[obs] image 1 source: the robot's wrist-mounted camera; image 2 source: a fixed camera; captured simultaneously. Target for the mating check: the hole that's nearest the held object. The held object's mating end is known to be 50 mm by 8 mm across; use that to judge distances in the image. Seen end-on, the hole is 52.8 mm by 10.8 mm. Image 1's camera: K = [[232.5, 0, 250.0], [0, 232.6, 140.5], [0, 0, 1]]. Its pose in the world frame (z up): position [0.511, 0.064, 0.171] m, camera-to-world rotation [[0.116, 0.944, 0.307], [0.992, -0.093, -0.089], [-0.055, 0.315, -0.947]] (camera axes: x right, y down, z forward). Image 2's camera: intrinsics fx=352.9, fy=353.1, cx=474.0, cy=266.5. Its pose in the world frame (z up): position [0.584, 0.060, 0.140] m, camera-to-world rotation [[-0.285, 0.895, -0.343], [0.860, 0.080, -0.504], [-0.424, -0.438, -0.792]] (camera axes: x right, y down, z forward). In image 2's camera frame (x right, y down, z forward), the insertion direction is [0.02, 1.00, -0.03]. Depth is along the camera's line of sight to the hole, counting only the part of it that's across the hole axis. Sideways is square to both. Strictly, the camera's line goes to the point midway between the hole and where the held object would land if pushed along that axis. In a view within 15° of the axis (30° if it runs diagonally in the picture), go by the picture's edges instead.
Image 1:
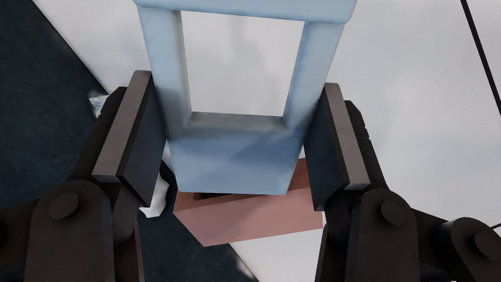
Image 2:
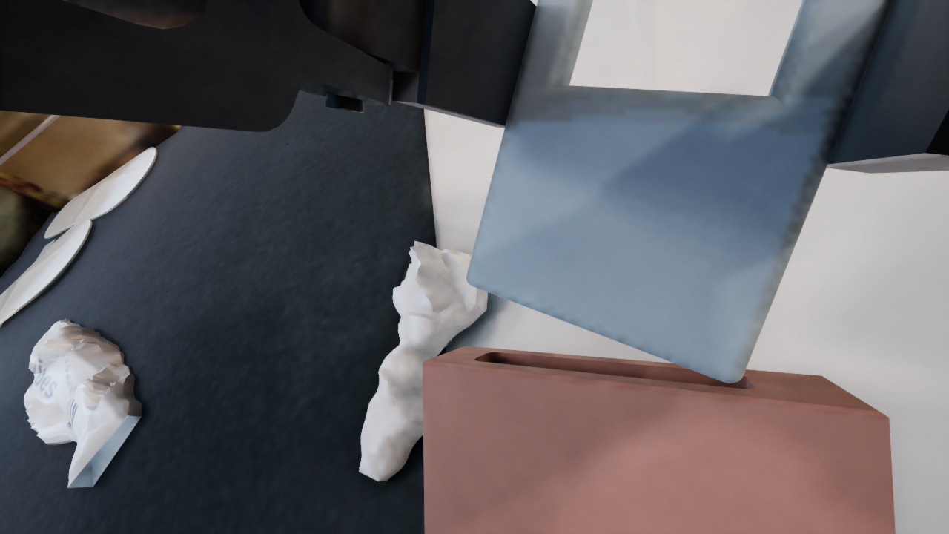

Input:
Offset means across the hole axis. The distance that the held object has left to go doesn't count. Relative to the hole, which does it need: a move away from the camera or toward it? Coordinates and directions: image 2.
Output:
away
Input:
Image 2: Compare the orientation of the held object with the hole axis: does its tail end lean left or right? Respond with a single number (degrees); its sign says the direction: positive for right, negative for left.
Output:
18.0
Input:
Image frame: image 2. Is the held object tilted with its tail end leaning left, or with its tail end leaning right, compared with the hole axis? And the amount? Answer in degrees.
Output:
right, 18.0°
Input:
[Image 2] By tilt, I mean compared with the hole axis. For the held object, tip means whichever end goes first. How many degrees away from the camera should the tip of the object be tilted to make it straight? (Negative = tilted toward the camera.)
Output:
-5.5°
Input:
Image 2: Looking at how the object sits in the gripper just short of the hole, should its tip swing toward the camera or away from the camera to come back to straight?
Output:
Its tip should swing 5.5° toward the camera.
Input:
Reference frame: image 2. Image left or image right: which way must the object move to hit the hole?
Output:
Image right
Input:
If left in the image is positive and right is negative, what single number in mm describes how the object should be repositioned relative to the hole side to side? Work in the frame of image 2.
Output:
-2.4 mm
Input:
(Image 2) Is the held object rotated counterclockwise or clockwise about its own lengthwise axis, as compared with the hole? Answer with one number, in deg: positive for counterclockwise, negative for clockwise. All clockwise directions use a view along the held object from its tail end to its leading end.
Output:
-1.6
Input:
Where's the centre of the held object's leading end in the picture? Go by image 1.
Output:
[233, 187]
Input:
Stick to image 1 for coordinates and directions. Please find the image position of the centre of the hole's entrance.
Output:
[240, 183]
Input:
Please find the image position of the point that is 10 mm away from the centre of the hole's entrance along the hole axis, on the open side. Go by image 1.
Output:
[235, 172]
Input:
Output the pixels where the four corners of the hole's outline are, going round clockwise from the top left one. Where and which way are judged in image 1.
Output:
[194, 184], [288, 166], [291, 183], [192, 201]
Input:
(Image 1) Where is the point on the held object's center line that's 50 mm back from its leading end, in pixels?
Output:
[238, 99]
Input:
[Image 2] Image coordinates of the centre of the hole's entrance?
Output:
[593, 366]
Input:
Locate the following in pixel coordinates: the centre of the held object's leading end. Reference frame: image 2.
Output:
[579, 324]
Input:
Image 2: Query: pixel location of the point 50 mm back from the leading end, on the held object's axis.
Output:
[667, 46]
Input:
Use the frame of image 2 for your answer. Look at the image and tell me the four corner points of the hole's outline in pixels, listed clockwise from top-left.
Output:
[470, 360], [490, 351], [743, 373], [758, 390]
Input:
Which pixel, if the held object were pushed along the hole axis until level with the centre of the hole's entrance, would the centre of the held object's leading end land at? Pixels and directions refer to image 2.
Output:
[581, 377]
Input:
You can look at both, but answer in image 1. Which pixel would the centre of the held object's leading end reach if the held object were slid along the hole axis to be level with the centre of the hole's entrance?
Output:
[239, 199]
